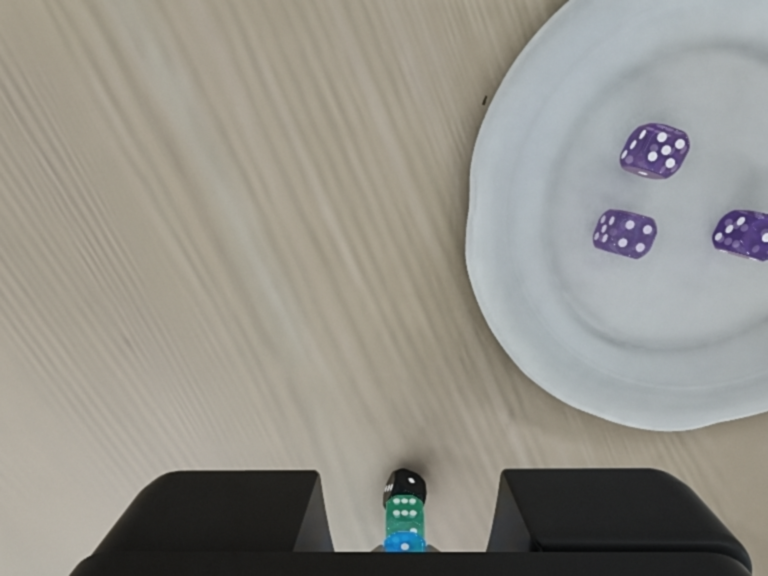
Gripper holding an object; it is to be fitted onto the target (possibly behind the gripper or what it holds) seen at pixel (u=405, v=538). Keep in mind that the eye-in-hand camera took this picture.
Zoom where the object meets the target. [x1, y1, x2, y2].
[360, 476, 460, 576]
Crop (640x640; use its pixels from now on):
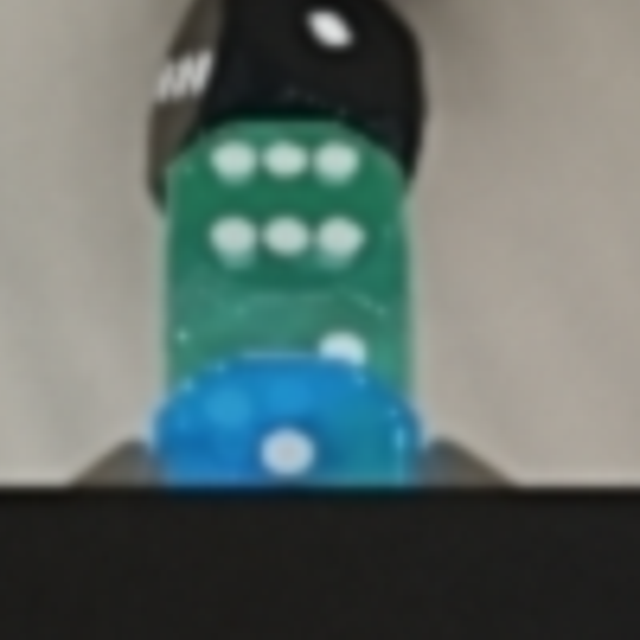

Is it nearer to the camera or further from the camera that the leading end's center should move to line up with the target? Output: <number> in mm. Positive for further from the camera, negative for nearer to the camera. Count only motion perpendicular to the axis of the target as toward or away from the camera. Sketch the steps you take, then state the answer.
Leading end at (286, 453), target at (289, 397)
Gap along the axis ≈ 5.4 mm
Pushed straight on, it lands at (284, 371)
Its miss has a component of 26.6 px nearer to the camera
Scale that way ≈ 15.13 px/mm
Offset = 26.6 / 15.13 = 1.8 mm
Final answer: 1.8

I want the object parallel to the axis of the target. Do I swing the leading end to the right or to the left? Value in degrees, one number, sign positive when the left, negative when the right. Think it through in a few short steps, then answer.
Leading end at (286, 453)
10 mm back along its center line: (290, 619)
If it were straight, that would be at (290, 620)
The difference has a component of 0.6 px to the right
At about 20.13 px/mm, that's 0.6 / 20.13 = 0.0 mm
Its rear end leans asin(0.0 / 10) = 0° that way
Final answer: 0

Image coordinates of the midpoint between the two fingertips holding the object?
(275, 519)

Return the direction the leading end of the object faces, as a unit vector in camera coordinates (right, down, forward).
[0.03, -0.22, 0.97]

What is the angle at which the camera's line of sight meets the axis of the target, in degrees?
44°
